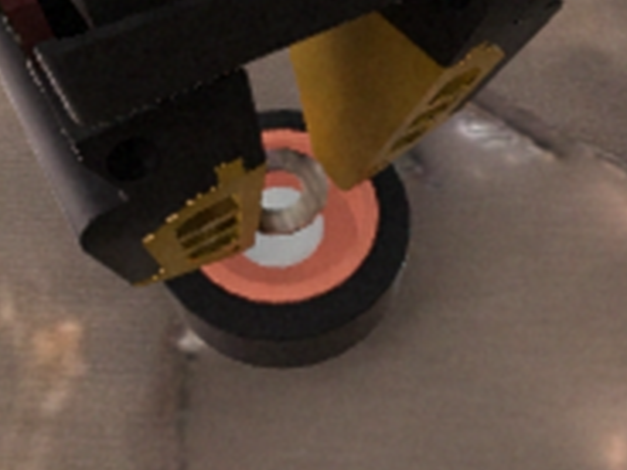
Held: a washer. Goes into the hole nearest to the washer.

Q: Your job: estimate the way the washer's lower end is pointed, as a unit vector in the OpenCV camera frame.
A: [-0.03, 0.57, 0.82]

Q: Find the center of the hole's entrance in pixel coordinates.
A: [280, 206]

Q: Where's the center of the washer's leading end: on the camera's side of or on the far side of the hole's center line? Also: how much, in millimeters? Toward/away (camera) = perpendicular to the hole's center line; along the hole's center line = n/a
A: Far side, 1.9 mm

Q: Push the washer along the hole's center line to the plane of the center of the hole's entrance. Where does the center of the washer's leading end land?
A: [278, 200]

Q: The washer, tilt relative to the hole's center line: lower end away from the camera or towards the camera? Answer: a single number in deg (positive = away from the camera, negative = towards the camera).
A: 1

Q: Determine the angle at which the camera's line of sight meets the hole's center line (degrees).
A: 35°

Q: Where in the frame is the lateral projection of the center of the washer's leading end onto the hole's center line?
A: [279, 198]

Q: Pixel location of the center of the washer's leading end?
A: [277, 192]

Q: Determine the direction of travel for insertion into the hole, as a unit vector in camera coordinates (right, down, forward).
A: [-0.03, 0.59, 0.81]

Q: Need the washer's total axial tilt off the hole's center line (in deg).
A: 1°
